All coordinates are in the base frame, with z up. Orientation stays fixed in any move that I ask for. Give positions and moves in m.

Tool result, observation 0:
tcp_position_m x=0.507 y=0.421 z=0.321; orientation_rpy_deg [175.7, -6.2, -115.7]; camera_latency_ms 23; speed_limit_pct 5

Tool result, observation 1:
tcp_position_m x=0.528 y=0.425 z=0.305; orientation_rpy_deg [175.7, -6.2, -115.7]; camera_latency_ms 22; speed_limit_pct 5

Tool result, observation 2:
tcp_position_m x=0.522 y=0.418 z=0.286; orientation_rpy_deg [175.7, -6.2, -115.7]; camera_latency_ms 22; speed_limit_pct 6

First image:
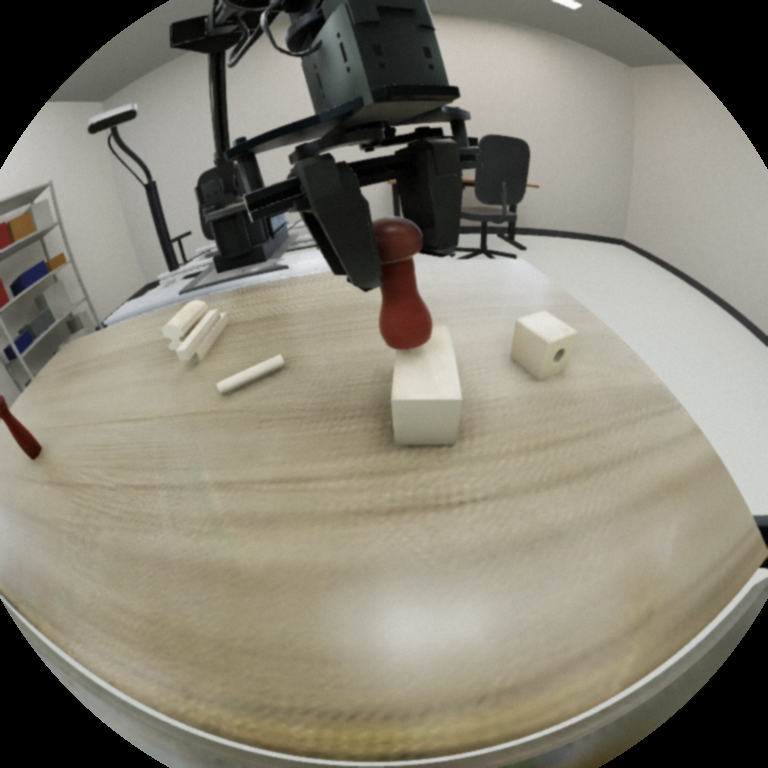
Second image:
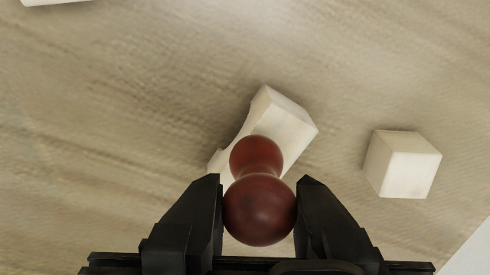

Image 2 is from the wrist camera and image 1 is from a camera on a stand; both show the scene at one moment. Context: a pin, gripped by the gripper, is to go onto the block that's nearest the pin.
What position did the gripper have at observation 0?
x=0.507 y=0.421 z=0.321

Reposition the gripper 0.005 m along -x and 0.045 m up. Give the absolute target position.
x=0.517 y=0.418 z=0.331

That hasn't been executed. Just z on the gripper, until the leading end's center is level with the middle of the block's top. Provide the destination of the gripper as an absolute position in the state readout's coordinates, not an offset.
x=0.522 y=0.418 z=0.278
